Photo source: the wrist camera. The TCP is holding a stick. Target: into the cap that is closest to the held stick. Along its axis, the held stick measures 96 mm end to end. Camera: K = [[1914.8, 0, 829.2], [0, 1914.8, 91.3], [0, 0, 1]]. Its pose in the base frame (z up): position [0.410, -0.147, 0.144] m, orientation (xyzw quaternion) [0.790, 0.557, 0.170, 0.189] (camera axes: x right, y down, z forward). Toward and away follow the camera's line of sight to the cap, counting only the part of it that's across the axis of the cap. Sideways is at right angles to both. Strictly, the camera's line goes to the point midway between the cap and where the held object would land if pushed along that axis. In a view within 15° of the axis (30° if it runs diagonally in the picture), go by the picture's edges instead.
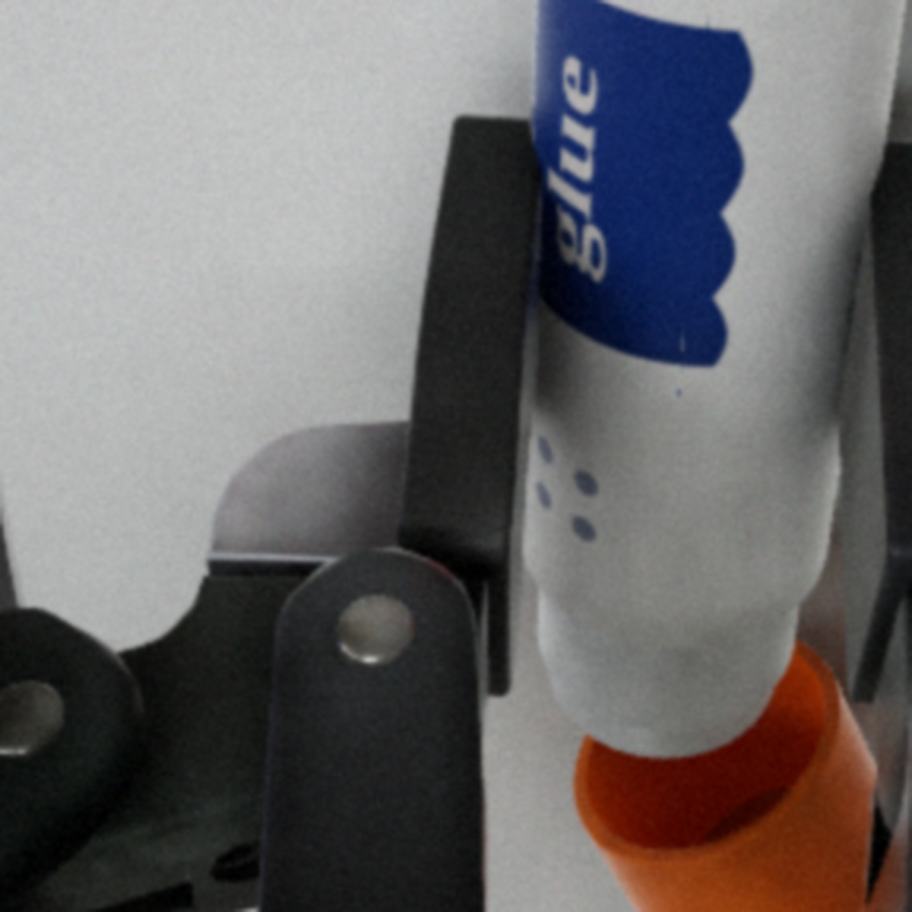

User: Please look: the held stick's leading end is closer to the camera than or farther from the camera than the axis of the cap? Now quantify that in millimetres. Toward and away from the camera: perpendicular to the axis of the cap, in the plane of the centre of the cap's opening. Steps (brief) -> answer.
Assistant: Leading end at [663, 664], cap at [704, 738]
Gap along the axis ≈ 10.7 mm
Pushed straight in, it lands at [704, 739]
Its miss has a component of 0.4 px closer to the camera
Scale that way ≈ 7.5 px/mm
Offset = 0.4 / 7.5 = 0.1 mm
Answer: 0.1 mm closer

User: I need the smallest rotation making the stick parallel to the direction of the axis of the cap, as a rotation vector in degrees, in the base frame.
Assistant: [0, -3, 25]

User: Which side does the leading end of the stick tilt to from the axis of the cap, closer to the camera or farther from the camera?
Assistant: farther

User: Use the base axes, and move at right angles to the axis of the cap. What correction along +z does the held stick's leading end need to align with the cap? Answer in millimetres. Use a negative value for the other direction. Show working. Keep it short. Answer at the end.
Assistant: Move right ≈ 0.1 mm, along [0.00, 0.93, -0.36]
Move farther from the camera ≈ 0.1 mm, along [0.00, -0.36, -0.93]
z: 0.1 × -0.36 + 0.1 × -0.93 = -0.1 mm
Answer: -0.1

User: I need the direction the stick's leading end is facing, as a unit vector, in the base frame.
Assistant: [0.91, -0.41, -0.05]

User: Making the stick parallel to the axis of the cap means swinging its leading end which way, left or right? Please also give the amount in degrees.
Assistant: 22 degrees right

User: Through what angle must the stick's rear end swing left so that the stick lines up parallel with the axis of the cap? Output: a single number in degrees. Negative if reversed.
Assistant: 22
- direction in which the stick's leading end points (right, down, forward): [-0.10, 0.84, 0.53]
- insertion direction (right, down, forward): [0.32, 0.82, 0.48]
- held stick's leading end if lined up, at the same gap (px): [664, 663]
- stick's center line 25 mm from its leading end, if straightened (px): [559, 470]
